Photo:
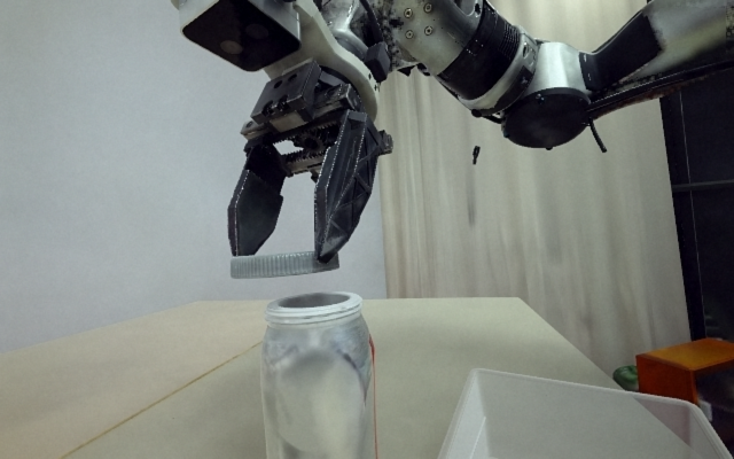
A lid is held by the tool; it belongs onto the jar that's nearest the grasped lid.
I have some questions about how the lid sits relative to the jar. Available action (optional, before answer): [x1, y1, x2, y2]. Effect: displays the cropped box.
[150, 140, 440, 430]
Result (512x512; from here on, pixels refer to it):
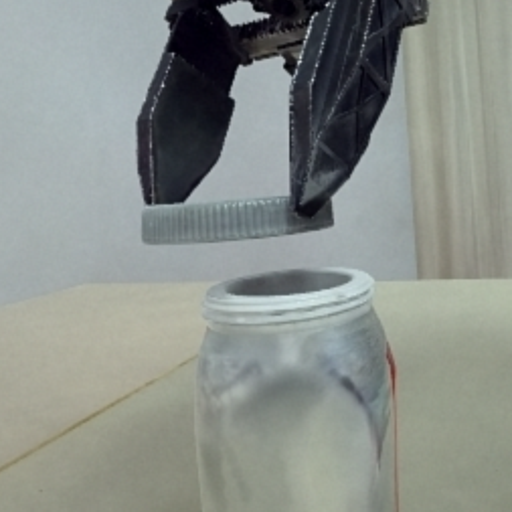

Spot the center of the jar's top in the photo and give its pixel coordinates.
[290, 281]

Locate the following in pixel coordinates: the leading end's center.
[242, 233]

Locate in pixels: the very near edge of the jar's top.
[295, 298]

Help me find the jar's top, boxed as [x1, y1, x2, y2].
[204, 266, 371, 300]

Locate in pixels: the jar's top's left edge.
[204, 290]

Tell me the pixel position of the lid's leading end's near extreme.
[238, 240]

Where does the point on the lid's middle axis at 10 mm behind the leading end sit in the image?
[240, 197]

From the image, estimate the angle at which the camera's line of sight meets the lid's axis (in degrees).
87°

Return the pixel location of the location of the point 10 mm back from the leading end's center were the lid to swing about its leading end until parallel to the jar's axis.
[240, 197]

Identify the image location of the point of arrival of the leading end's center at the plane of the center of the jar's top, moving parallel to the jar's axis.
[245, 282]

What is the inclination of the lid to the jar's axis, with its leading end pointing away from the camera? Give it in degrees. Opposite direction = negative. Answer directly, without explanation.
-1

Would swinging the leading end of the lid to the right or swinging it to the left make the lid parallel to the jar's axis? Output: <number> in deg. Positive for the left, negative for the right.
0

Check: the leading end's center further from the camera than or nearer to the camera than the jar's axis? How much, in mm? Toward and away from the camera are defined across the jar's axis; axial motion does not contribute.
Can't tell exactly from this view: somewhere between 2.0 mm further and 14.0 mm further. A closer look or another angle would help.
